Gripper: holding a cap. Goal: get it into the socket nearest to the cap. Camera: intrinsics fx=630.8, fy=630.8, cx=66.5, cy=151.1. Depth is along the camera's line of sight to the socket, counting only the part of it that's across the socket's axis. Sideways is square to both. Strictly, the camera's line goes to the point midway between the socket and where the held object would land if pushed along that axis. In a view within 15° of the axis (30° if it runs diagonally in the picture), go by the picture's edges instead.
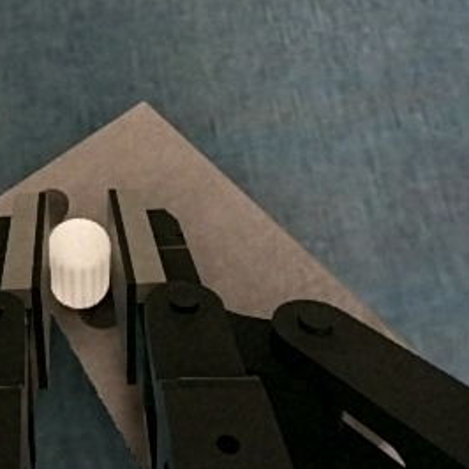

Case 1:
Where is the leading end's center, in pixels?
(79, 285)
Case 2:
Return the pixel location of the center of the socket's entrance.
(105, 300)
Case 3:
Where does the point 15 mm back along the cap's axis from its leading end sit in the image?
(79, 249)
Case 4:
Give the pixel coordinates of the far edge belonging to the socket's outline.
(90, 279)
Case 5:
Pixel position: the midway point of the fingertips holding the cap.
(79, 244)
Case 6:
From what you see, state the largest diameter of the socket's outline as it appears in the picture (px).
62 px
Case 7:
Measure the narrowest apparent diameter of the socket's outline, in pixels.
52 px
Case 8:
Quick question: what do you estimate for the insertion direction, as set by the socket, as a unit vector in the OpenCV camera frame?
[0.36, 0.64, 0.68]
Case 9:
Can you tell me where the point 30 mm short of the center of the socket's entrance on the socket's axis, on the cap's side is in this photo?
(59, 230)
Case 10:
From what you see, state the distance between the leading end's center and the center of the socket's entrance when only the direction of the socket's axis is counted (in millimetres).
4.3 mm
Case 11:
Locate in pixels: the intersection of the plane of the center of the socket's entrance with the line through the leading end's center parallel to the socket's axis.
(85, 293)
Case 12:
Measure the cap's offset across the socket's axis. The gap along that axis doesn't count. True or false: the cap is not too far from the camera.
False
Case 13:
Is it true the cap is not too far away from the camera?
No
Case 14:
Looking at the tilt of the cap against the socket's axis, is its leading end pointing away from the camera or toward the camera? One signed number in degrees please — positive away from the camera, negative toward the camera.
10.0
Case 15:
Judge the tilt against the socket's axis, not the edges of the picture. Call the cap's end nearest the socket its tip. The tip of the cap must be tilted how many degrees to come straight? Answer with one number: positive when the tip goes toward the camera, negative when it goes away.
+10.0°
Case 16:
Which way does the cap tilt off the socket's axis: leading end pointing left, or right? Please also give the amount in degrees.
left, 16.7°
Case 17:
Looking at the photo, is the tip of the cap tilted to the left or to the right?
To the left.
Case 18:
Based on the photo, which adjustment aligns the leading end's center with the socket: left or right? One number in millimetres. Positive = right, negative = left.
3.0
